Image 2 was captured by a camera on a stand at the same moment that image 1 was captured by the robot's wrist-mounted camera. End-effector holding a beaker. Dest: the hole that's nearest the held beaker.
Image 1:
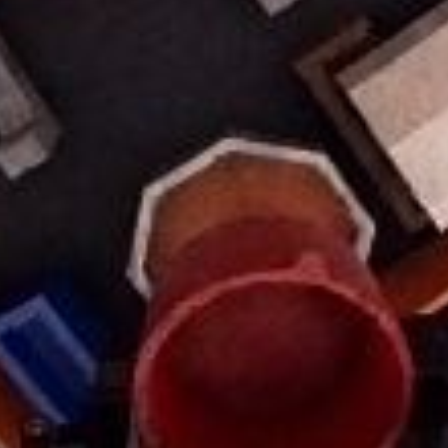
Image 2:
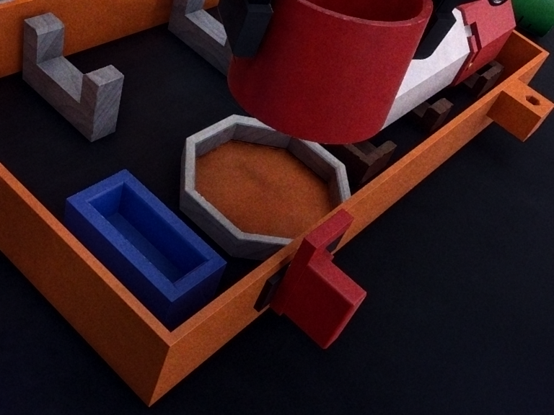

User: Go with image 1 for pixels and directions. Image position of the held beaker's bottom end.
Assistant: (264, 321)

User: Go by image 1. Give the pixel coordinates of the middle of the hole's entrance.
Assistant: (251, 254)

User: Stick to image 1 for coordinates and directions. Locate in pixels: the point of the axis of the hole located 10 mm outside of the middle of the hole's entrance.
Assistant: (253, 268)

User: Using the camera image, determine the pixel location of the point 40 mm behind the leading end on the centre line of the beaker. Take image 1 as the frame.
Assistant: (273, 392)

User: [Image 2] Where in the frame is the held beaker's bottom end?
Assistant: (307, 94)

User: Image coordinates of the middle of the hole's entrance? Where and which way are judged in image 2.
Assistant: (270, 176)

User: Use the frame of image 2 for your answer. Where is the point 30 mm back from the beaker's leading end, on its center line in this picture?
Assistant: (333, 14)

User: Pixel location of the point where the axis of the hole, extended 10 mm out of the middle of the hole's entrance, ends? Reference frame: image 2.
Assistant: (278, 158)

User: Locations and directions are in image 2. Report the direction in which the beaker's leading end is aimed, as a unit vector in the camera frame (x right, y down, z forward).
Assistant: [-0.24, 0.72, 0.65]

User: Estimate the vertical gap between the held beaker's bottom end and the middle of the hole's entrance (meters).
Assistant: 0.0417 m

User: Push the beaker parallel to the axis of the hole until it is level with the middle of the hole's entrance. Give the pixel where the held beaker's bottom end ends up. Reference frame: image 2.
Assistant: (272, 177)

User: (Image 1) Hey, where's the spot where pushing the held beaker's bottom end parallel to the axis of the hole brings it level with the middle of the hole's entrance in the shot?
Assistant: (254, 255)

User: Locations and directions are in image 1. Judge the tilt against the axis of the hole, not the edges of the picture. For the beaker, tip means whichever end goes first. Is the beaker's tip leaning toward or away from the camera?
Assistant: It's leaning away from the camera.

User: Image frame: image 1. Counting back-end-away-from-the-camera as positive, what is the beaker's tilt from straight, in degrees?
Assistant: -5.9 degrees

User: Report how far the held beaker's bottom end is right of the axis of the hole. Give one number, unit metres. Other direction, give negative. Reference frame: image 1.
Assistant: 0.0006
